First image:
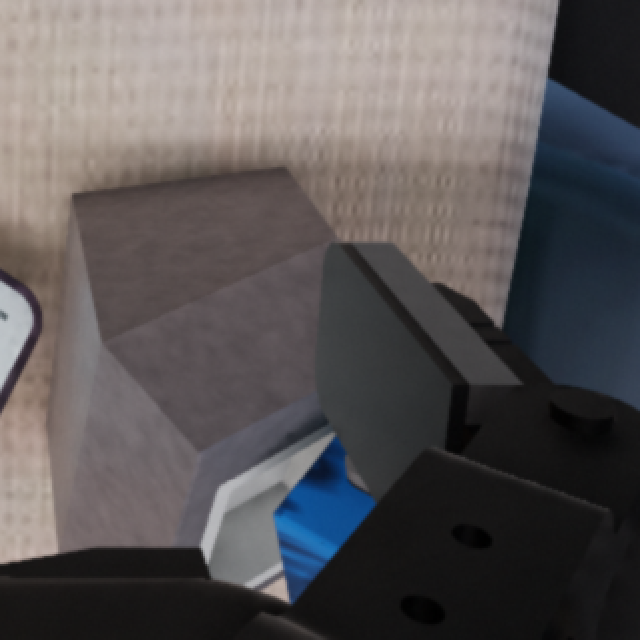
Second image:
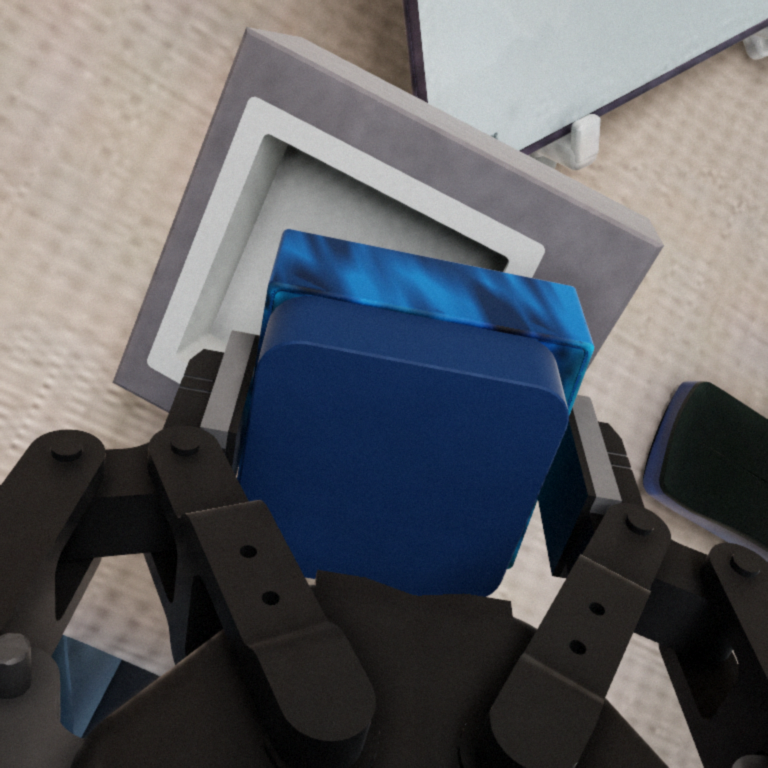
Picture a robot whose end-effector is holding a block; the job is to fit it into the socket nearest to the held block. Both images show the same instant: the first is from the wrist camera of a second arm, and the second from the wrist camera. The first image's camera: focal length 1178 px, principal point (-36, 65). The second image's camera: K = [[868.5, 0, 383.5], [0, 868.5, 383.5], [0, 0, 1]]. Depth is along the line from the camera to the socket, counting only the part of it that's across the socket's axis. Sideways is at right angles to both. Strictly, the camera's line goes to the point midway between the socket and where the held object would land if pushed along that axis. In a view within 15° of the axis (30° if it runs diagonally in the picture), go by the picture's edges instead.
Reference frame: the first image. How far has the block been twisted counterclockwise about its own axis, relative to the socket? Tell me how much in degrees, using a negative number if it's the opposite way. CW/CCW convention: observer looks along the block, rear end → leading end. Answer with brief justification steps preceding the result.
Across its leading end, its midline runs from (285, 584) to (400, 438)
Matched to the socket, that would run from (283, 568) to (400, 454)
So it's rolled about 12° counterclockwise
Answer: 12
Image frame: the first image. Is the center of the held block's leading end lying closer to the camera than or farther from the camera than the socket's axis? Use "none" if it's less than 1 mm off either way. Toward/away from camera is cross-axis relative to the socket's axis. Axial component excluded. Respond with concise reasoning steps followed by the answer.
The first image: leading end at (345, 508), socket at (288, 509)
The second image: leading end at (404, 378), socket at (336, 316)
Let g be the gap along the axis, d the offset away from the first image's camera, and s the offset to the right in the first image
s ≈ 13.3 mm
In the first image it looks 10.7 mm out along the axis: 0.95 g + 0.31 d - 0.01 s = 10.7
In the second image it looks -1.7 mm out along the axis: 0.35 g + 0.78 d + 0.52 s = -1.7
Solving: g = 17.6 mm, d = -18.9 mm
Answer: Closer
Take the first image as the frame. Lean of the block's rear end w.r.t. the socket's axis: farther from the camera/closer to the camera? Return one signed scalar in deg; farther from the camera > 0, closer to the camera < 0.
-7
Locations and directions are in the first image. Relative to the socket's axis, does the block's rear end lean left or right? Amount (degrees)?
18° right
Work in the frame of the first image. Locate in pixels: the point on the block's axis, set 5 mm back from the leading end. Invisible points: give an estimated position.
(360, 516)
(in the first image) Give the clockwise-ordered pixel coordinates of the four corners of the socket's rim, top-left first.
(232, 486), (387, 400), (333, 530), (190, 617)
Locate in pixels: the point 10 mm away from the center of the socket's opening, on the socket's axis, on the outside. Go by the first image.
(310, 533)
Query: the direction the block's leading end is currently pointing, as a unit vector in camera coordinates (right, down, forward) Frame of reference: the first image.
[-0.66, -0.21, 0.72]
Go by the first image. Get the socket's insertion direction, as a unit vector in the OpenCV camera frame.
[-0.52, -0.51, 0.68]
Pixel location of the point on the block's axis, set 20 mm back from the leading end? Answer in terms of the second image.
(404, 430)
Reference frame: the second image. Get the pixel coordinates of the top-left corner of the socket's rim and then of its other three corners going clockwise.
(265, 130), (519, 264), (398, 482), (172, 360)
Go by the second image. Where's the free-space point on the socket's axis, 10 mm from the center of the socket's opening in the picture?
(325, 326)
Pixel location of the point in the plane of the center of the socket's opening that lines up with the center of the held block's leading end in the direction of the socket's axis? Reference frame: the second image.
(417, 357)
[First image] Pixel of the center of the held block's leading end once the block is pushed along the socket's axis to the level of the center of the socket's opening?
(303, 465)
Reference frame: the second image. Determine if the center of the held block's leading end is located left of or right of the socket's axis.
Right
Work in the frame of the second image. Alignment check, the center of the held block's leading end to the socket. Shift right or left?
Left
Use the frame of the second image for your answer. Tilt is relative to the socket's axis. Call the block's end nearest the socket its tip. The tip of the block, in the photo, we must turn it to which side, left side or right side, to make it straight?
right
